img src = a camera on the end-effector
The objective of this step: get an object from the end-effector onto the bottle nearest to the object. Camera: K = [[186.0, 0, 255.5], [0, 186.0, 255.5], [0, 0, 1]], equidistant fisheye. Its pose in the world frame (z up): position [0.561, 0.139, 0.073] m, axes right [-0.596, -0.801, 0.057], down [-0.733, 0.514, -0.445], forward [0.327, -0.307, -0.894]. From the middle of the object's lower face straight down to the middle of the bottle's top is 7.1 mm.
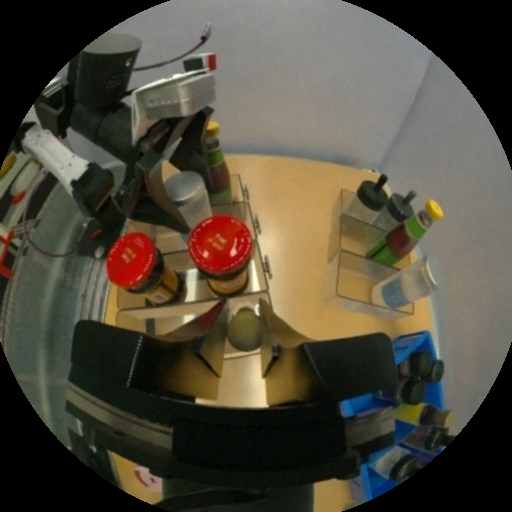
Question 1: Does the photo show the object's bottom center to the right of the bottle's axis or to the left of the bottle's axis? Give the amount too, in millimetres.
Right, 1.0 mm
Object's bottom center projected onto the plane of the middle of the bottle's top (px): (246, 329)
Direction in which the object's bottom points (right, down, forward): [-0.02, 0.21, 0.98]
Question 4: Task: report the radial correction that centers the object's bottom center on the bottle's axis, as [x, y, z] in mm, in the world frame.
[11.0, -7.0, 0.0]
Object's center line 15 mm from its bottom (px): (246, 332)
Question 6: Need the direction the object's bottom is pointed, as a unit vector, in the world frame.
[0.17, -0.18, -0.97]
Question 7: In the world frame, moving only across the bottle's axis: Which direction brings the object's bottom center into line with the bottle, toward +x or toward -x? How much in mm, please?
+x, 11.0 mm
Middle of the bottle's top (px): (245, 313)
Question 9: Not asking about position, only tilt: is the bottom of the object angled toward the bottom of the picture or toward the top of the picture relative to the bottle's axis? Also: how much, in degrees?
Up, 14°
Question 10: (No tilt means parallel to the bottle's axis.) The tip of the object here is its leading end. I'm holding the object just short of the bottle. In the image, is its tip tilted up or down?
Up
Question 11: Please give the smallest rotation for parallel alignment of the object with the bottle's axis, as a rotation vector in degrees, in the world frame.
[10, 10, 0]
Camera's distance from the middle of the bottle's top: 15.4 cm
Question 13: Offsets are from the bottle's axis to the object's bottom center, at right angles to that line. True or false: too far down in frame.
True
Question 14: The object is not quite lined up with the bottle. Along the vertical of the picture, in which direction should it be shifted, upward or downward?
Upward
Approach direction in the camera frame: [-0.06, 0.45, 0.89]
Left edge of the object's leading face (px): (229, 328)
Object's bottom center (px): (247, 328)
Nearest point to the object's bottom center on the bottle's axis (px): (245, 312)
